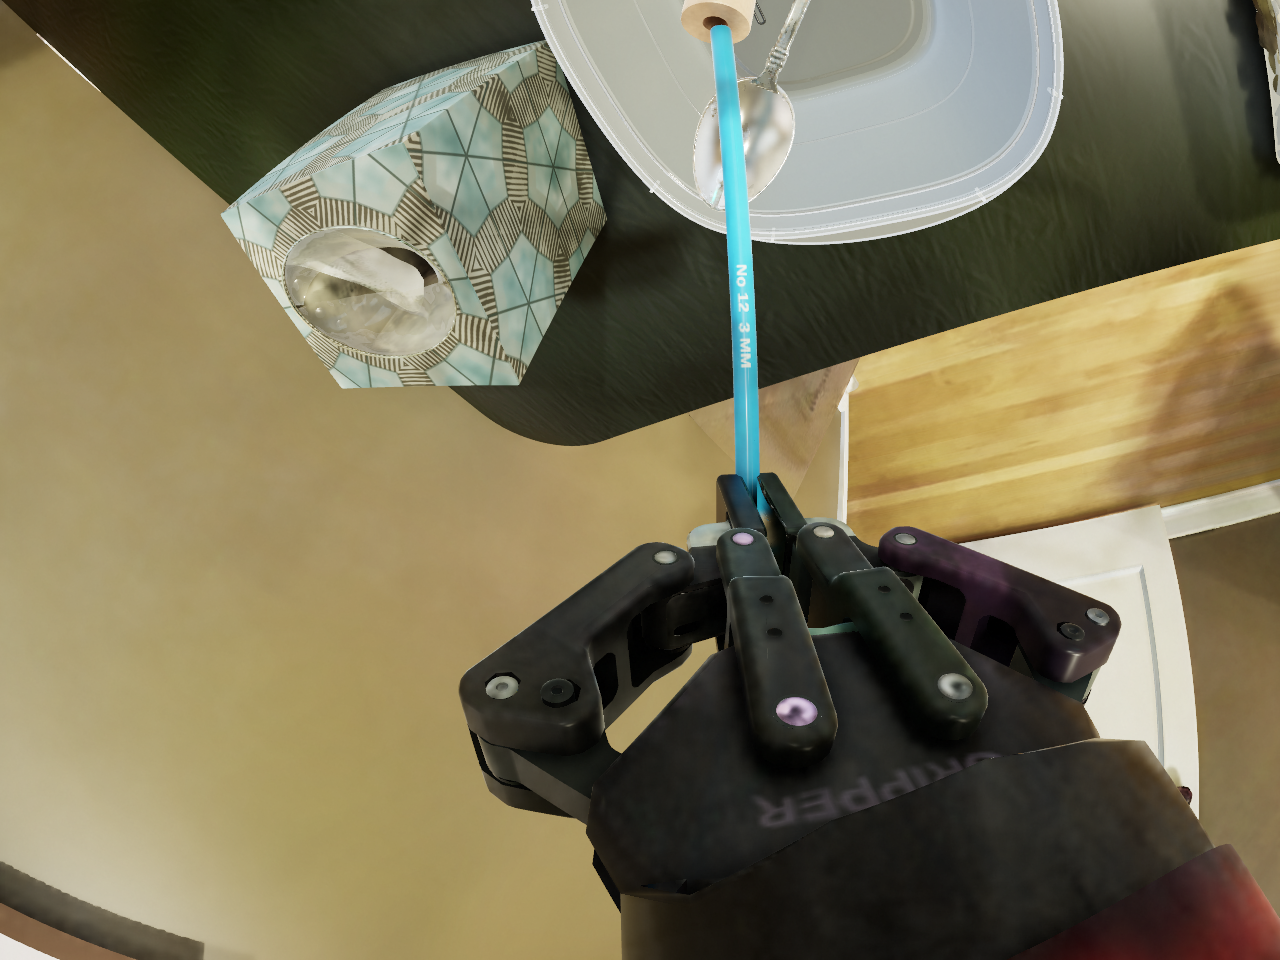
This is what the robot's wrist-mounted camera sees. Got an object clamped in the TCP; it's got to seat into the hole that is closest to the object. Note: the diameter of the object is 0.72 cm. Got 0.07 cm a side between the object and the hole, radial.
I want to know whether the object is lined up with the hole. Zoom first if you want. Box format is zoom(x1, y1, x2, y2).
zoom(670, 0, 780, 110)
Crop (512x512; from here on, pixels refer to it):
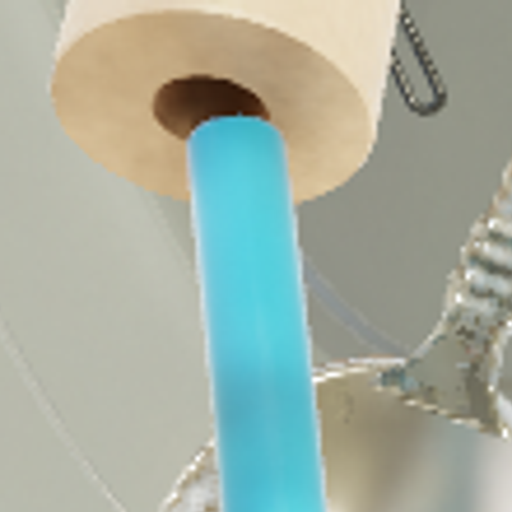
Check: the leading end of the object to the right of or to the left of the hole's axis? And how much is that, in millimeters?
right, 2.1 mm
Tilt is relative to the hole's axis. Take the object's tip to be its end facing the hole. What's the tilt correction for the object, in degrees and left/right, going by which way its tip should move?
13° right
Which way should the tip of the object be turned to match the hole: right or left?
Right
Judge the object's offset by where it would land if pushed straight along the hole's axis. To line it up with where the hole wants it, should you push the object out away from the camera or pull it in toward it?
Pull in
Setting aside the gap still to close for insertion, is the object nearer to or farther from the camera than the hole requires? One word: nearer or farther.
farther
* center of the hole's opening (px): [210, 112]
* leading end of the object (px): [234, 137]
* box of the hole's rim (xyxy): [151, 75, 270, 149]
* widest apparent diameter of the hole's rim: 121 px
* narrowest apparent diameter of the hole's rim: 71 px
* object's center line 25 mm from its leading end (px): [263, 405]
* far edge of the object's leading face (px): [228, 164]
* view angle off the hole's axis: 49 deg
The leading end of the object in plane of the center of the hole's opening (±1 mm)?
yes
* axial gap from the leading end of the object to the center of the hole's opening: 0.9 mm
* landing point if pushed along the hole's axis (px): [236, 129]
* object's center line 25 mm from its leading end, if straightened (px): [180, 389]
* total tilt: 14 deg
